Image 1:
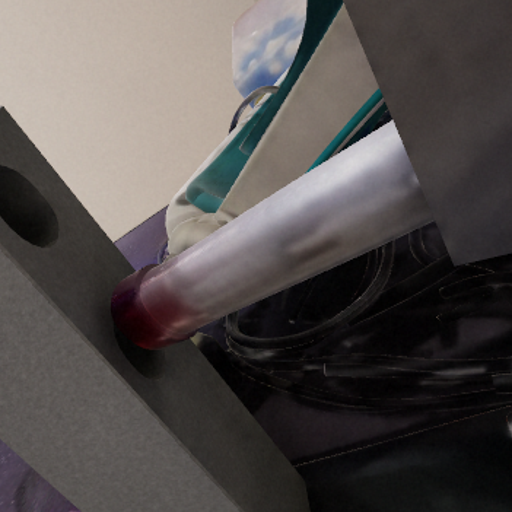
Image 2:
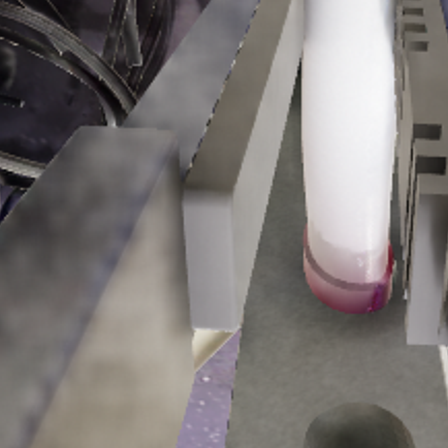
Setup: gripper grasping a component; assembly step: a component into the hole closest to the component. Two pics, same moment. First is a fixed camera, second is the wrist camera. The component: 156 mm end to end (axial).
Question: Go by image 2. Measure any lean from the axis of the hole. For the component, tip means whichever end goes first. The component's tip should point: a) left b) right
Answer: b
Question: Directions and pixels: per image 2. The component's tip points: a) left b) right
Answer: a
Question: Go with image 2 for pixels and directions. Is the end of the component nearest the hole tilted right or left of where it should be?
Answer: left
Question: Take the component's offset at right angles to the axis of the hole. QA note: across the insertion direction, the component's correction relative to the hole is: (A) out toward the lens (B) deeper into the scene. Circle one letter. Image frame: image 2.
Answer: B
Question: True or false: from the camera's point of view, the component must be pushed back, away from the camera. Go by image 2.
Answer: True
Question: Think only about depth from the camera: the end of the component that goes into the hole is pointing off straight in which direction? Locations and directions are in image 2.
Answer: Away from the camera
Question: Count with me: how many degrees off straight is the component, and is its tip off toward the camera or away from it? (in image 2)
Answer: 12 degrees, away from the camera.
